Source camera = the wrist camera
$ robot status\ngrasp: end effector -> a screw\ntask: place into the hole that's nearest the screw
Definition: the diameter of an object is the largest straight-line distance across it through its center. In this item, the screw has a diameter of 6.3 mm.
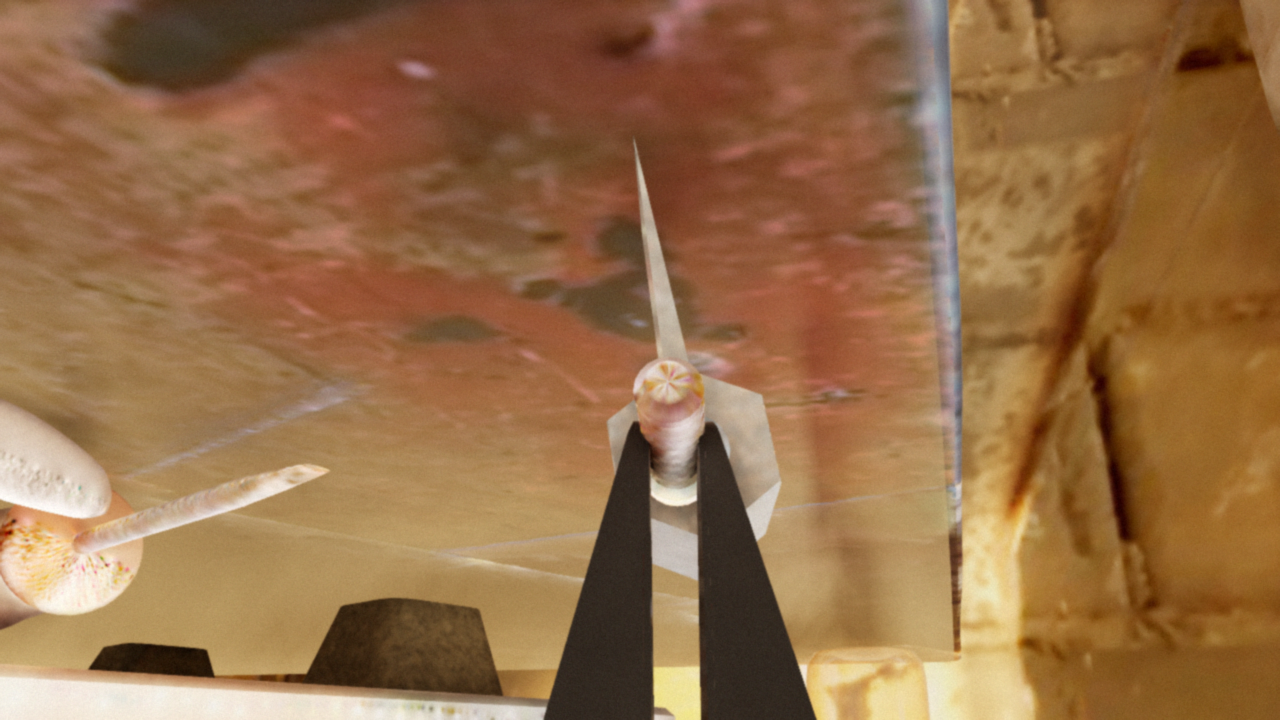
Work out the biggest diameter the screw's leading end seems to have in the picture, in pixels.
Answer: 70 px
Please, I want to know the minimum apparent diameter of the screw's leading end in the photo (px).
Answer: 67 px
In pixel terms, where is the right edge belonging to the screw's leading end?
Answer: (712, 474)
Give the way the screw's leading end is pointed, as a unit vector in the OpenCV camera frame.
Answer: [0.06, 0.38, 0.92]
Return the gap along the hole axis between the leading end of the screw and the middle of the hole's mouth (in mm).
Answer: 2 mm
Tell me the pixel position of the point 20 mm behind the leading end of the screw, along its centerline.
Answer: (669, 399)
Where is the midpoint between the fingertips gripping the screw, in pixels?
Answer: (674, 416)
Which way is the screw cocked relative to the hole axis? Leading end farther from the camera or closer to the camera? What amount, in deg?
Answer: closer, 1°
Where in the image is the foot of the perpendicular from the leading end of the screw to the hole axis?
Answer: (692, 442)
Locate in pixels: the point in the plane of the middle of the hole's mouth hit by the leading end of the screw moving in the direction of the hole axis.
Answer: (677, 481)
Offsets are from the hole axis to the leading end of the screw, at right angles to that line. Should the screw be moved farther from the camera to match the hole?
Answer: Yes
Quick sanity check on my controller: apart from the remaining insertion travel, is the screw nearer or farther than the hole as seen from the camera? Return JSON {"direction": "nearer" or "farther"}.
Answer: {"direction": "nearer"}
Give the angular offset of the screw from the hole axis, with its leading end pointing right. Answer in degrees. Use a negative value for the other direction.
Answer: 1
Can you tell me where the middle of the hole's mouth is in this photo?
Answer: (692, 449)
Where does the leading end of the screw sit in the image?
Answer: (677, 475)
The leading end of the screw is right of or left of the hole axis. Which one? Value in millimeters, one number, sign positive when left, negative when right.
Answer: 1
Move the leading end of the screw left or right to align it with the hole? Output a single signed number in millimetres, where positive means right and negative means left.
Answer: 1
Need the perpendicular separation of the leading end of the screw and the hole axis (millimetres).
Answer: 3 mm
